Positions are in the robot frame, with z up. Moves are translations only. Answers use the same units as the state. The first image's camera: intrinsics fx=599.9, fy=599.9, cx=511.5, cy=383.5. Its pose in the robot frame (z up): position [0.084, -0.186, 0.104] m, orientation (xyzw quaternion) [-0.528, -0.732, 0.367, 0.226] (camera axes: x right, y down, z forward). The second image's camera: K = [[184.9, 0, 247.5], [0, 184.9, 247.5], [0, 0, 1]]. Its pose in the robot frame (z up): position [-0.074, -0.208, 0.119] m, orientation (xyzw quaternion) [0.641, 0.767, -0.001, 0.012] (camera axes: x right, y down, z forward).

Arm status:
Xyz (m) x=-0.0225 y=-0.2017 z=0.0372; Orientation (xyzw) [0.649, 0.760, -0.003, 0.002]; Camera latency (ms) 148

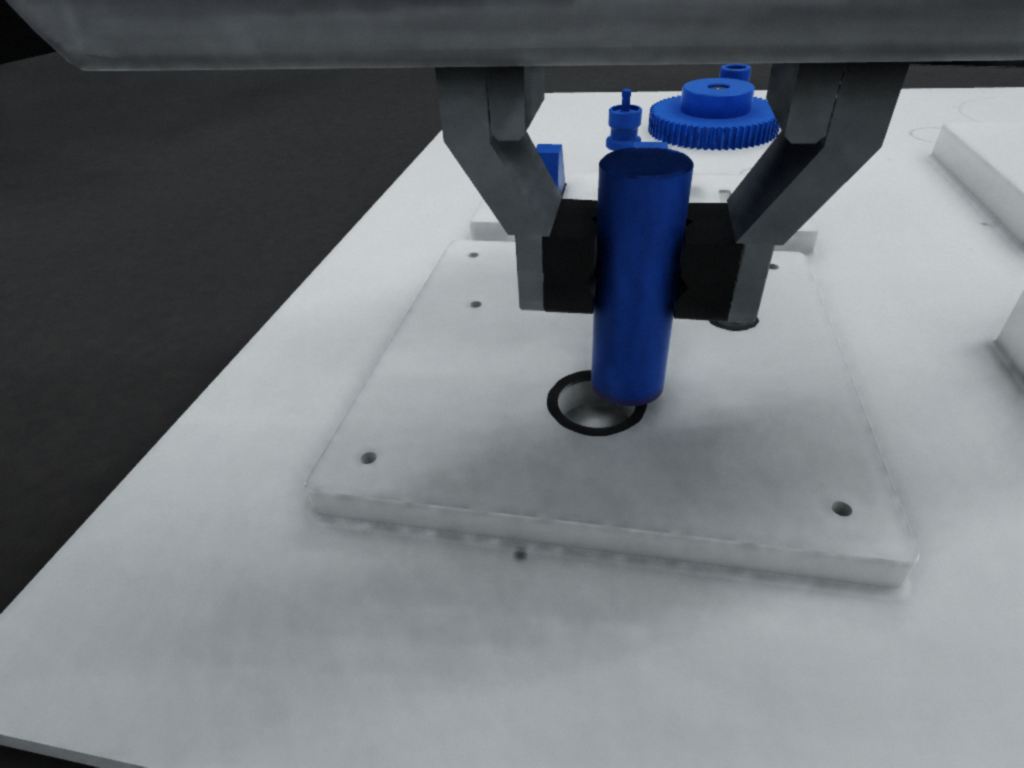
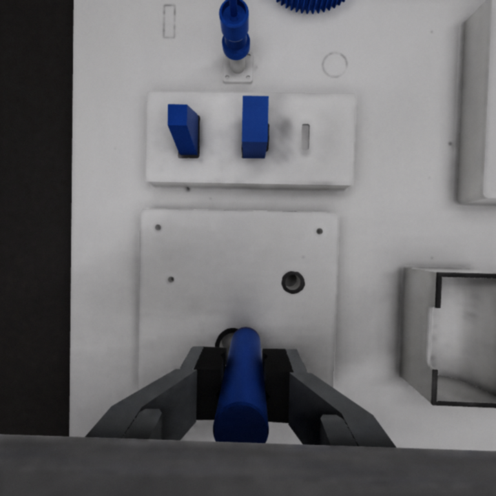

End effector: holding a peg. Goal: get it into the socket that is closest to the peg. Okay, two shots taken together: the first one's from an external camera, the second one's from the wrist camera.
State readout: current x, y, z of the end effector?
x=-0.0225 y=-0.2017 z=0.0372
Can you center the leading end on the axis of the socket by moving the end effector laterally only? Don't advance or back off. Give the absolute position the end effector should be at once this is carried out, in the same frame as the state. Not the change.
x=-0.0168 y=-0.2072 z=0.0372
